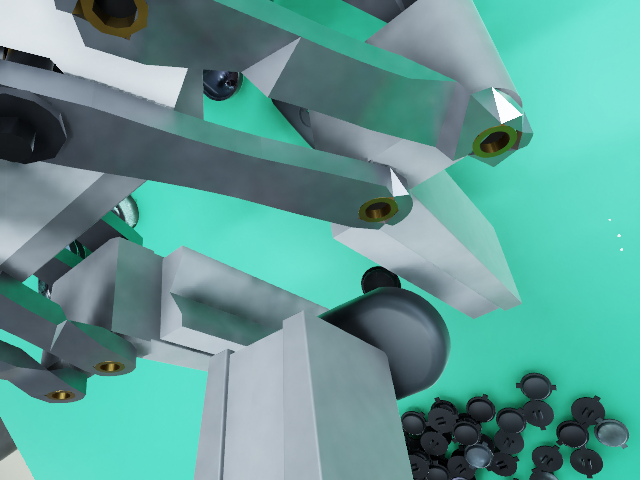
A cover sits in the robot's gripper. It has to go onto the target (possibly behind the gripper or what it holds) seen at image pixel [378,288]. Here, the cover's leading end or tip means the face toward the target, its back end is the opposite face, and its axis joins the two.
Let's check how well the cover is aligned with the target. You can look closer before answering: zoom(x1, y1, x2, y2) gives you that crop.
zoom(140, 140, 460, 460)
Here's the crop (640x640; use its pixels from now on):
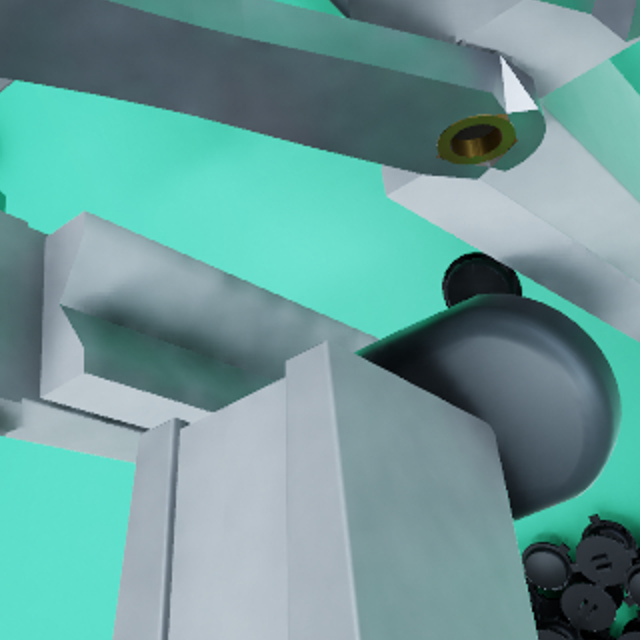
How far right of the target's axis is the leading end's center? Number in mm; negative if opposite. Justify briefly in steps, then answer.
Leading end at [411, 438], target at [476, 296]
Gap along the axis ≈ 43.2 mm
Pushed straight on, it lands at [522, 288]
Its miss has a component of 45.6 px right
Scale that way ≈ 7.18 px/mm
Offset = 45.6 / 7.18 = 6.4 mm
=> 6.4
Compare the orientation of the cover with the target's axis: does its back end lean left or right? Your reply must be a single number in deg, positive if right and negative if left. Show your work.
Leading end at [411, 438]
10 mm back along its center line: [370, 488]
If it were straight, that would be at [374, 489]
The difference has a component of 3.7 px left
At about 10.22 px/mm, that's 3.7 / 10.22 = 0.4 mm
Its back end leans asin(0.4 / 10) = 2° that way, so its leading end points right
=> -2
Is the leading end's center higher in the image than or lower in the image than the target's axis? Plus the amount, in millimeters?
higher, 2.2 mm
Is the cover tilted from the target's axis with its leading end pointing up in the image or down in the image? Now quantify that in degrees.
0°
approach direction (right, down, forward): [0.39, -0.28, 0.88]
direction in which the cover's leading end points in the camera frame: [0.42, -0.27, 0.87]
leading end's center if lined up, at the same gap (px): [353, 445]
